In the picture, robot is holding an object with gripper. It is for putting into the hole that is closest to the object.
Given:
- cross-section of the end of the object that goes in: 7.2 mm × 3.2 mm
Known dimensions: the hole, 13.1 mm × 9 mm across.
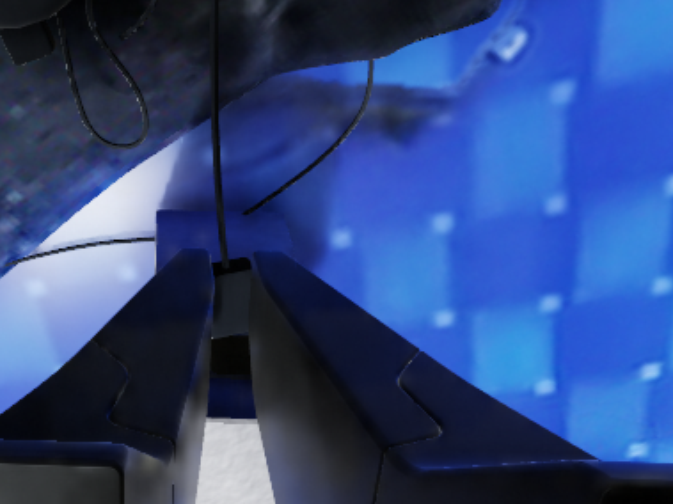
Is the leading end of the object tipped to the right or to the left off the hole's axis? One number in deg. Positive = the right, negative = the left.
0
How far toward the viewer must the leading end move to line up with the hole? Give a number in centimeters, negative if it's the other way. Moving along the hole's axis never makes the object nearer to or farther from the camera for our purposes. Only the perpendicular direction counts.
-0.17
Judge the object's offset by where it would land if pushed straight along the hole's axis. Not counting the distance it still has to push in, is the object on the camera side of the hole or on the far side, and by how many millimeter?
On the camera side, 1.7 mm.
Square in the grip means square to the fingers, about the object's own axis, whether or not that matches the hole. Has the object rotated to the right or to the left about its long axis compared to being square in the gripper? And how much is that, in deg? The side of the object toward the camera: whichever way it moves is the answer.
right, 22°
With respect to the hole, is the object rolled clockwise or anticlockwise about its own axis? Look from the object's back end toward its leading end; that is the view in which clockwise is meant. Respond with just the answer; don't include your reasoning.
anticlockwise
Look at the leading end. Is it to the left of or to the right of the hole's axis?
left
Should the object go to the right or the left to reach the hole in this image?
The right
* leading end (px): (227, 330)
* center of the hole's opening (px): (249, 354)
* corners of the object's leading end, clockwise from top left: (201, 329), (244, 319), (254, 331), (210, 341)
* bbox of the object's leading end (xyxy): [201, 319, 254, 341]
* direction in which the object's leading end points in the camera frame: [-0.01, 0.88, 0.47]
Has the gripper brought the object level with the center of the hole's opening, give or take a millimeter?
no
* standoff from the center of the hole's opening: 0.53 cm
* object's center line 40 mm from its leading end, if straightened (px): (249, 61)
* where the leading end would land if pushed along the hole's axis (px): (225, 359)
